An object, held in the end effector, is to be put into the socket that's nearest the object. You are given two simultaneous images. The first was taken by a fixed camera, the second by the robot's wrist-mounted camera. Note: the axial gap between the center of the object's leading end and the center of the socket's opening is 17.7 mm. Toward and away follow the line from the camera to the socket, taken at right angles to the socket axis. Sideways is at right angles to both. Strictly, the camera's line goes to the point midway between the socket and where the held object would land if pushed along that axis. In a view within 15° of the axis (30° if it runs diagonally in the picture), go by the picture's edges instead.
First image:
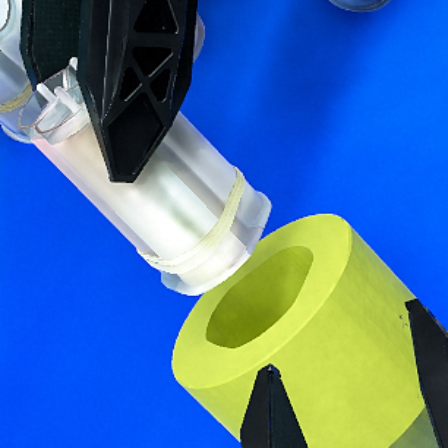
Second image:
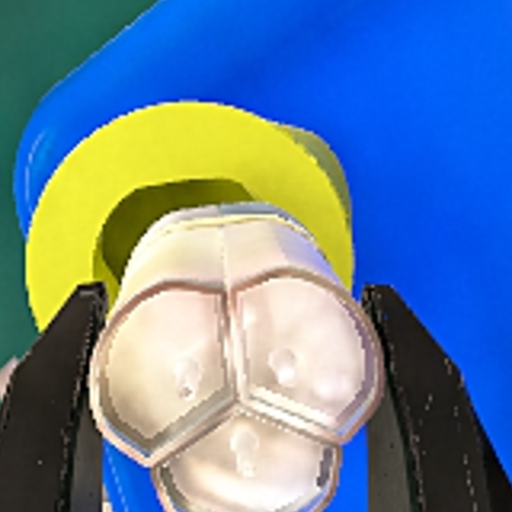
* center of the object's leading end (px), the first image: [218, 245]
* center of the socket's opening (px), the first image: [259, 297]
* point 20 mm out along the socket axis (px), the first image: [213, 250]
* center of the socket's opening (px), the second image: [192, 271]
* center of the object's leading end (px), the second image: [228, 301]
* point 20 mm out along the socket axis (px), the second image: [198, 289]
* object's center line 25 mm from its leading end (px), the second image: [231, 330]
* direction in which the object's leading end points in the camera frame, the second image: [-0.03, -0.23, 0.97]
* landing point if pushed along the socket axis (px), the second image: [220, 284]
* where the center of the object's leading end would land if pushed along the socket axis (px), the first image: [258, 287]

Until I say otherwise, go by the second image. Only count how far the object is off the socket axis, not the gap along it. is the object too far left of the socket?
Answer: no

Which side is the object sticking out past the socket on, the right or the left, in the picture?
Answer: right

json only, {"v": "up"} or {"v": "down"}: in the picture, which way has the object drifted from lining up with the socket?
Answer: {"v": "down"}

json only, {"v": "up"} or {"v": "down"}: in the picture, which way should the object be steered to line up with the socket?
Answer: {"v": "up"}

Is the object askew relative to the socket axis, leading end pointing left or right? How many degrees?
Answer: 3.9° right
